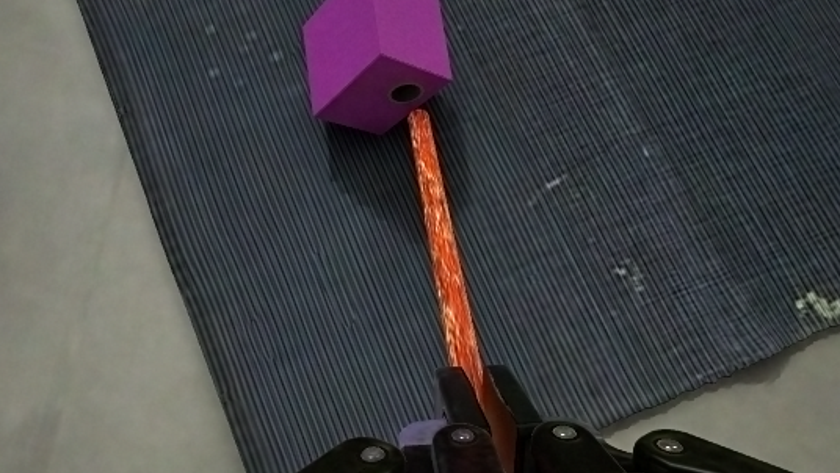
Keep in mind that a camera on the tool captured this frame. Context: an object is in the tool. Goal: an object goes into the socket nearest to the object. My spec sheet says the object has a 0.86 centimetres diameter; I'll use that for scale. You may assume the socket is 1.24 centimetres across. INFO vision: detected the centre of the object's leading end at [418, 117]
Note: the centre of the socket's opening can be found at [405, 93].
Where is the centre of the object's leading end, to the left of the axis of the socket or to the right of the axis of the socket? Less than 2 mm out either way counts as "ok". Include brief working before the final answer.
Leading end at [418, 117], socket at [405, 93]
Gap along the axis ≈ 8.9 mm
Pushed straight in, it lands at [415, 98]
Its miss has a component of 8.4 px to the right
Scale that way ≈ 2.43 px/mm
Offset = 8.4 / 2.43 = 3.5 mm
Answer: Right
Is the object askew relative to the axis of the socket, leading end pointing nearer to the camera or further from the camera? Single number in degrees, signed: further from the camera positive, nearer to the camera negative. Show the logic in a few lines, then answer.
If it were straight, the object would be seen about 61° from end-on
It's seen about 32° from end-on
Its tail end leans 61 - 32 = 29° nearer to the camera, so its leading end points further from the camera
Answer: 29
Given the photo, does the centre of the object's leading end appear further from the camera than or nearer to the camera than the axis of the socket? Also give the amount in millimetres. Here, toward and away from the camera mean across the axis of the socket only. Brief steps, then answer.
Leading end at [418, 117], socket at [405, 93]
Gap along the axis ≈ 8.9 mm
Pushed straight in, it lands at [415, 98]
Its miss has a component of 7.0 px further from the camera
Scale that way ≈ 1.31 px/mm
Offset = 7.0 / 1.31 = 5.3 mm
Answer: 5.3 mm further
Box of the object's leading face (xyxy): [407, 108, 428, 126]
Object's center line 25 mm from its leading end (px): [424, 152]
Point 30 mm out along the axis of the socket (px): [416, 159]
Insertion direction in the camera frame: [-0.12, -0.97, 0.23]
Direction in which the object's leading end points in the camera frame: [-0.05, -0.75, 0.66]
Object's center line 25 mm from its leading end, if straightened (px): [426, 172]
